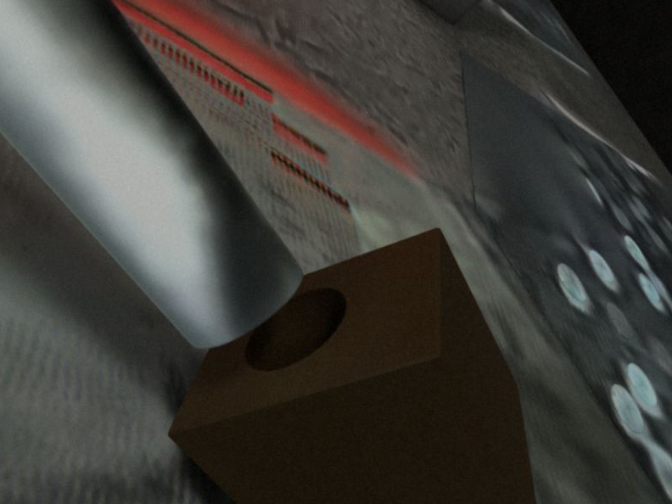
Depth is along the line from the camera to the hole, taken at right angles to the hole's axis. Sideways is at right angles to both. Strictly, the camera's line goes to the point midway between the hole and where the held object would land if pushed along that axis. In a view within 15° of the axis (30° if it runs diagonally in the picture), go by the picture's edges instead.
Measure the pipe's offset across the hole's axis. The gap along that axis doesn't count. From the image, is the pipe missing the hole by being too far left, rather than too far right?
Yes
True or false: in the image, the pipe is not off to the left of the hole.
False
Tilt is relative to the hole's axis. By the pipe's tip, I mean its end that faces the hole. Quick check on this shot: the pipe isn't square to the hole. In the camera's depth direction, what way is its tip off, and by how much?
Toward the camera, 2°
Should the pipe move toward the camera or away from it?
away
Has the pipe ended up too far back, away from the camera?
No
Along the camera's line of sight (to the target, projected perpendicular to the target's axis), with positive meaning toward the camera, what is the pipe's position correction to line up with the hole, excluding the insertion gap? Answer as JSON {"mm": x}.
{"mm": -11.3}
